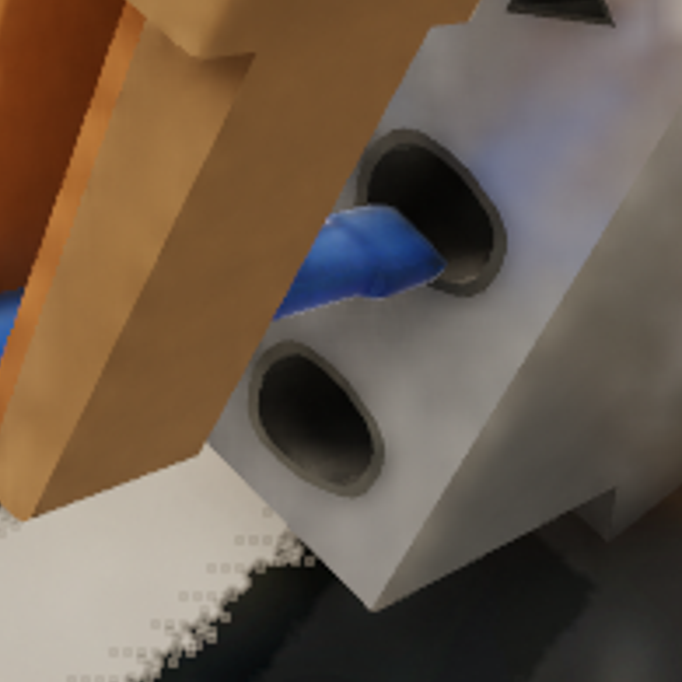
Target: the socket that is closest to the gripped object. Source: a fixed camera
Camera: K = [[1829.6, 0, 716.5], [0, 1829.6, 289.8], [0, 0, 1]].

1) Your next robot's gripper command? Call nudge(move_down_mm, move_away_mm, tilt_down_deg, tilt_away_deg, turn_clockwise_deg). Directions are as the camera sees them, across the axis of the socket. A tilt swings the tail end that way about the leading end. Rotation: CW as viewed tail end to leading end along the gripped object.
nudge(-1.4, -1.1, -1, -2, 0)
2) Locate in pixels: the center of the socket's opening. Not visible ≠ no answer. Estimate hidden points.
(428, 217)
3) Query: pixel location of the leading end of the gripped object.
(420, 237)
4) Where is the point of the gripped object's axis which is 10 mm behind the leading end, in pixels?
(335, 261)
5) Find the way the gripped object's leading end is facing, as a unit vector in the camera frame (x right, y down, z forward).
[0.50, -0.21, 0.84]
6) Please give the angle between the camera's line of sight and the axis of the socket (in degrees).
39°
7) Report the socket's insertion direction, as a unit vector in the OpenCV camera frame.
[0.48, -0.19, 0.85]
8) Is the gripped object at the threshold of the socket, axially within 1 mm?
Yes
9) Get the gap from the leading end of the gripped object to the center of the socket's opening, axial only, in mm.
0 mm
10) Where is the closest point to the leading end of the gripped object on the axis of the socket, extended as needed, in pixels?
(425, 217)
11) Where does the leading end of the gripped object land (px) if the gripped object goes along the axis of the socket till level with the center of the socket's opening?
(423, 236)
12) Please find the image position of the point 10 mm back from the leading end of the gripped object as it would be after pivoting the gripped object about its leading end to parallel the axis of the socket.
(337, 258)
